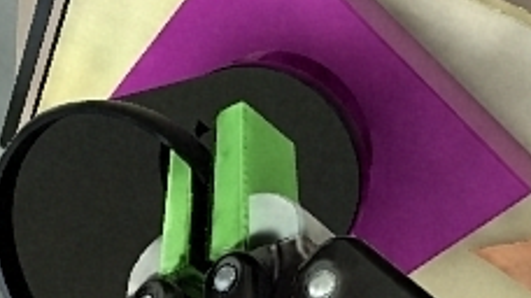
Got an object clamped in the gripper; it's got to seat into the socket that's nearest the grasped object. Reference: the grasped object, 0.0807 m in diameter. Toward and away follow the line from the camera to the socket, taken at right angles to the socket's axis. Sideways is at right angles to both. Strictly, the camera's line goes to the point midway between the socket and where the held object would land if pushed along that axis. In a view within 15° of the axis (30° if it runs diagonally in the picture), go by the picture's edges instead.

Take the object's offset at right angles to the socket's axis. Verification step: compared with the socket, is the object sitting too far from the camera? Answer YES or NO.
NO
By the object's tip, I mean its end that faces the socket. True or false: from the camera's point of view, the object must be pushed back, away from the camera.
True
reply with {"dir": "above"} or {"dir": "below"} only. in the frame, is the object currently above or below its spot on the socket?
{"dir": "below"}
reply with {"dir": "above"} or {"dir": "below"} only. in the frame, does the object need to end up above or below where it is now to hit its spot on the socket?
{"dir": "above"}
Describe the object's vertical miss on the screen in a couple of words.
Too far down
